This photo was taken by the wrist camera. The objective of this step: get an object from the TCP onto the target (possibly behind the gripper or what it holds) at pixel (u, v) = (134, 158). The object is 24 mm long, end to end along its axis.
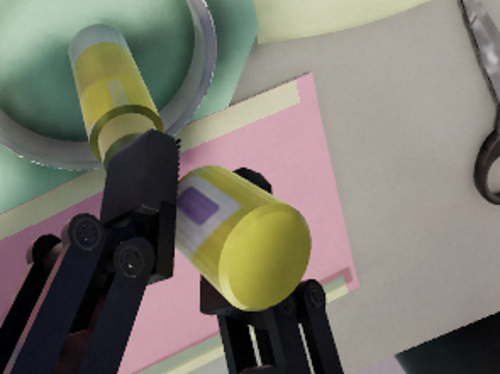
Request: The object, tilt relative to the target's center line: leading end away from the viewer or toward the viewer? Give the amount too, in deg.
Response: away, 14 deg
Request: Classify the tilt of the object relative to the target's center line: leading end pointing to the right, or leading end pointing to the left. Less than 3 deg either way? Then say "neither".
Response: left
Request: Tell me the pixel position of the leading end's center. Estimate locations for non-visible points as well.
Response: (205,210)
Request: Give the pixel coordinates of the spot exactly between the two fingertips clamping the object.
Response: (192,153)
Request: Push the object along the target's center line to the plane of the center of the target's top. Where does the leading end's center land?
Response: (174,143)
